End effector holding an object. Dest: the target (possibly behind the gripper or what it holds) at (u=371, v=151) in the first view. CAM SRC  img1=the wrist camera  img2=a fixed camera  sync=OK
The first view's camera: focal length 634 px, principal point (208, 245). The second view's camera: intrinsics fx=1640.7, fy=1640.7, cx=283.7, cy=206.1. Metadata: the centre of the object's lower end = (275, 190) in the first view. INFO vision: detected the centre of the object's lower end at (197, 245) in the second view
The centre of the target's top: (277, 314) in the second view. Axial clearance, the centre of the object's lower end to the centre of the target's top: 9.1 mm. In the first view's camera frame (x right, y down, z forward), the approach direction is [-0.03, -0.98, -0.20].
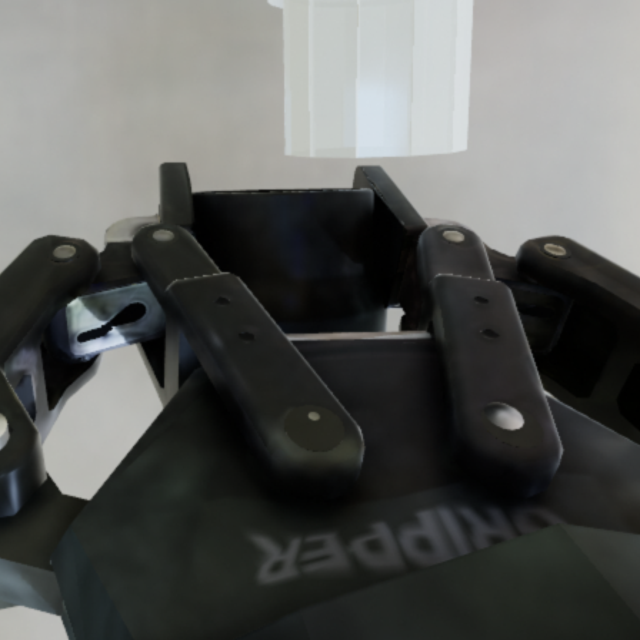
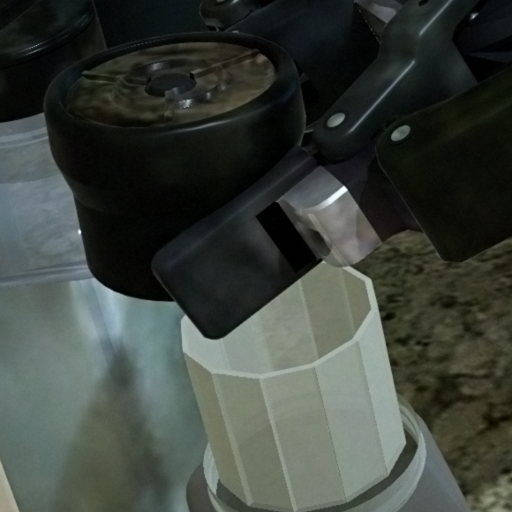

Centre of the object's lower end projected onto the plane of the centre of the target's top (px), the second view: (207, 280)
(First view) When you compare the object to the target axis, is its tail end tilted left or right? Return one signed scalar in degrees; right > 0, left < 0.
1
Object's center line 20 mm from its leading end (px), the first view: (276, 269)
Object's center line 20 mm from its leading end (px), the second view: (183, 160)
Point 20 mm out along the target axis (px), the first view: (370, 234)
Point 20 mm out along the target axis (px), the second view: (257, 232)
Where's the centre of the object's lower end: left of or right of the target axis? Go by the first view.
Left
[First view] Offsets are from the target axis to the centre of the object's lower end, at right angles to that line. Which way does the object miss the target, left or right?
left
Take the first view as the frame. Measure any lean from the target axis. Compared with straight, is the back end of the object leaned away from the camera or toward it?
Toward the camera
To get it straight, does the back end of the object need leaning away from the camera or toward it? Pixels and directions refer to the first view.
Away from the camera
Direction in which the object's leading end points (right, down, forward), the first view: [-0.03, -0.99, -0.10]
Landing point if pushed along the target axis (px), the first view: (275, 153)
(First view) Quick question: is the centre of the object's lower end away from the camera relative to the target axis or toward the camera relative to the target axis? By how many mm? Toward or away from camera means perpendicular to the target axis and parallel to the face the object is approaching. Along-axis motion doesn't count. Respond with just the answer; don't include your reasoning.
1.8 mm away
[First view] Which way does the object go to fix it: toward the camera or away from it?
Toward the camera, 1.8 mm.
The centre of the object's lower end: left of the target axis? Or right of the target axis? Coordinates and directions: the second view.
Left
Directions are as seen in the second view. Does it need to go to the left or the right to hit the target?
right
